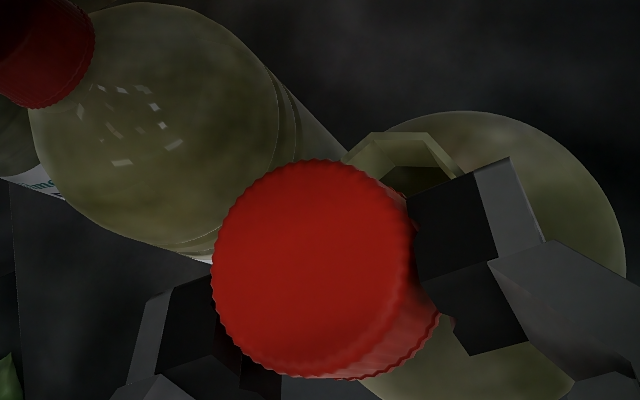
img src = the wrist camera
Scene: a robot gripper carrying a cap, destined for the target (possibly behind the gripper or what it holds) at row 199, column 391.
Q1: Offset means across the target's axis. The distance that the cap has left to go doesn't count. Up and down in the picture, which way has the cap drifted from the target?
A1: Down
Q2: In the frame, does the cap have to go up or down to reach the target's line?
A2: It has to go up in the frame.
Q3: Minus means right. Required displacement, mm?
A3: -6 mm
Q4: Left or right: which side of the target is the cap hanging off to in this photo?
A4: left
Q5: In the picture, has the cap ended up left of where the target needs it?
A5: Yes
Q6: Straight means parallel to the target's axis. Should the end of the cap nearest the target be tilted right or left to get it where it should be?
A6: left
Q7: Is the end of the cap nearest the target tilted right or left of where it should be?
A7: right
